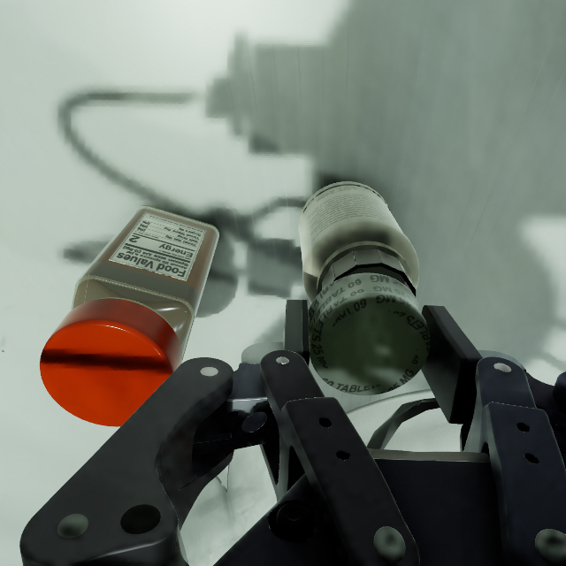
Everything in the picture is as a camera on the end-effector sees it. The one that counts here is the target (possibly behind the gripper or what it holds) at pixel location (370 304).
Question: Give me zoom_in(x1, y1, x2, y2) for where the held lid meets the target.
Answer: zoom_in(260, 190, 470, 400)
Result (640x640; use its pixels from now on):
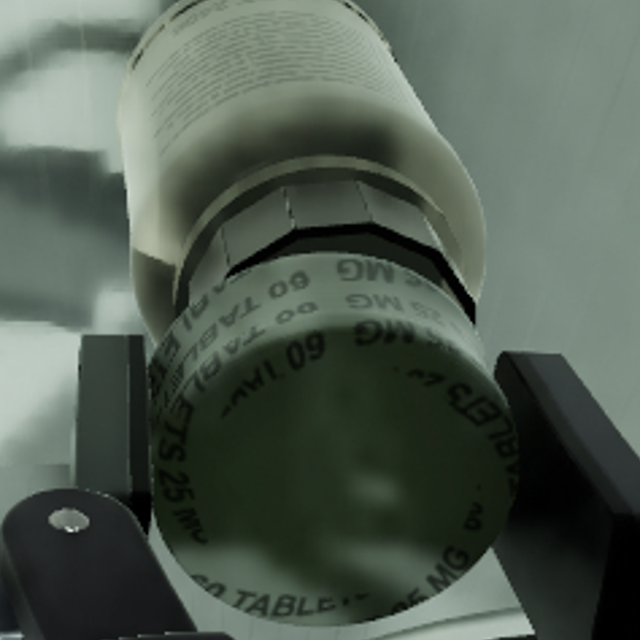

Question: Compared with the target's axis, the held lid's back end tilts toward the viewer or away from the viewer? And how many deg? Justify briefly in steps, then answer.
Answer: If it were straight, the held lid would be seen about 33° from end-on
It's seen about 33° from end-on
Its back end leans 33 - 33 = 0°
Answer: 0°

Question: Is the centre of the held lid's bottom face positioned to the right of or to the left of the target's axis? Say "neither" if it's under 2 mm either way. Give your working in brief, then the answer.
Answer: Leading end at [315, 409], target at [336, 350]
Gap along the axis ≈ 10.4 mm
Pushed straight on, it lands at [301, 363]
Its miss has a component of 36.7 px to the left
Scale that way ≈ 8.52 px/mm
Offset = 36.7 / 8.52 = 4.3 mm
Answer: Left
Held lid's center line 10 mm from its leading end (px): [328, 459]
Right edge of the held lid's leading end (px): [487, 360]
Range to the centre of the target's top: 18.1 cm
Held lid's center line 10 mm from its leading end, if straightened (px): [329, 458]
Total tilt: 1°
